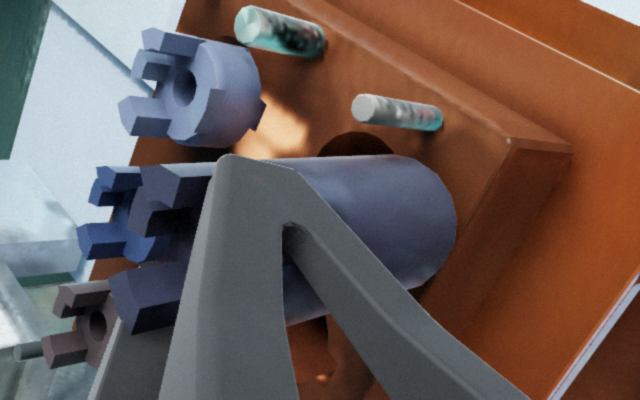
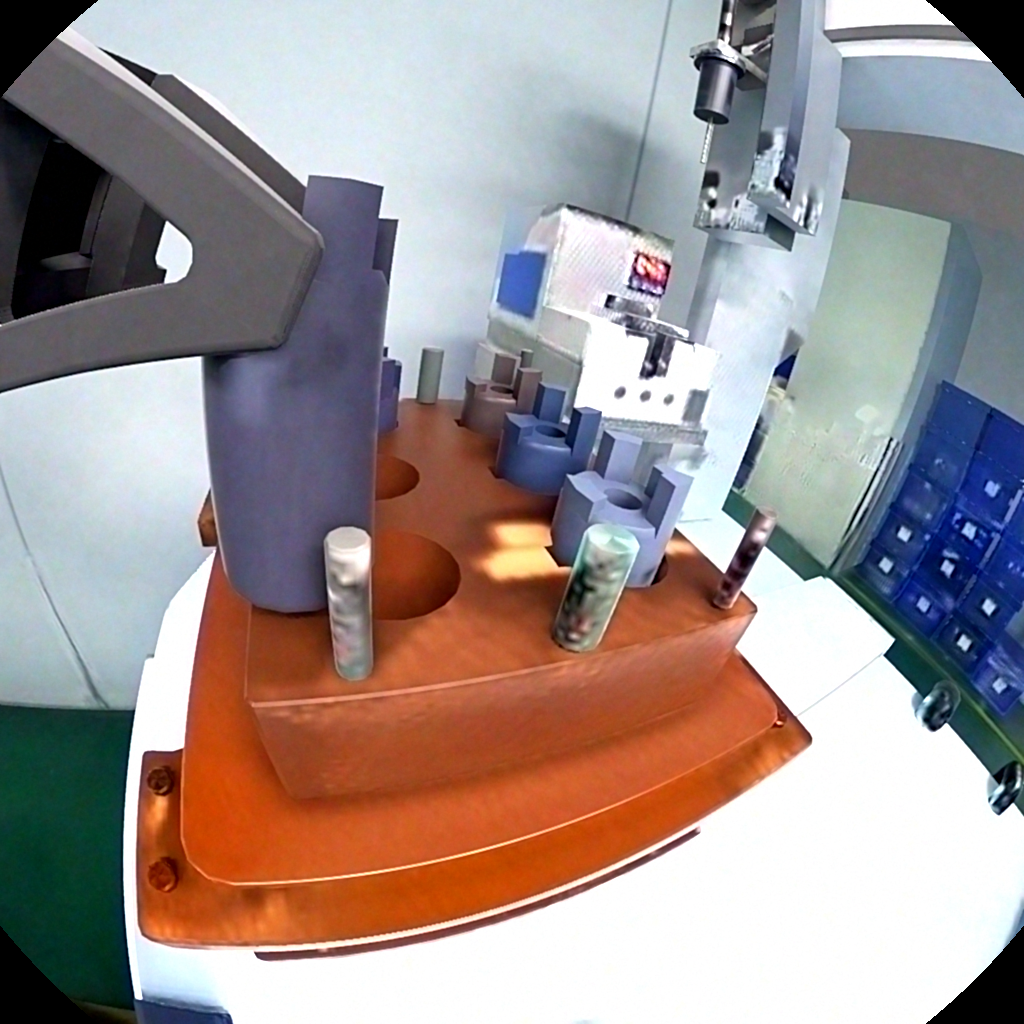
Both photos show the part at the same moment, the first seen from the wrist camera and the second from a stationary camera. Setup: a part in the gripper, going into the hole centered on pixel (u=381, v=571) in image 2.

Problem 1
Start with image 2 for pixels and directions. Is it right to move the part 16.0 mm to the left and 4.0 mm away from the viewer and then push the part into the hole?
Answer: Not yet. That move goes the wrong way. Swing the part's tail end 4° toward the viewer, pivoting on its leading end. Shift the part 16.0 mm to the right and 4.0 mm away from the viewer. Then push it straight in.
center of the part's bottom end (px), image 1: (401, 222)
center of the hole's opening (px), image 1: (360, 195)
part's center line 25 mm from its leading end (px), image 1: (325, 235)
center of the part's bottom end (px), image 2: (300, 563)
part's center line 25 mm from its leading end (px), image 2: (292, 434)
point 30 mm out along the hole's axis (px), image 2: (387, 434)
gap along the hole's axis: 5.9 mm
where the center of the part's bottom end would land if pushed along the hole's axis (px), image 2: (303, 587)
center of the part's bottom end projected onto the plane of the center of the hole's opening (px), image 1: (415, 221)
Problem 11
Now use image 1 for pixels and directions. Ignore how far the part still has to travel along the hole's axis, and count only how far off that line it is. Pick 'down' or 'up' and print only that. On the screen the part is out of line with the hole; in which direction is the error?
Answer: down
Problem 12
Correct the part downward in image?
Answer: No
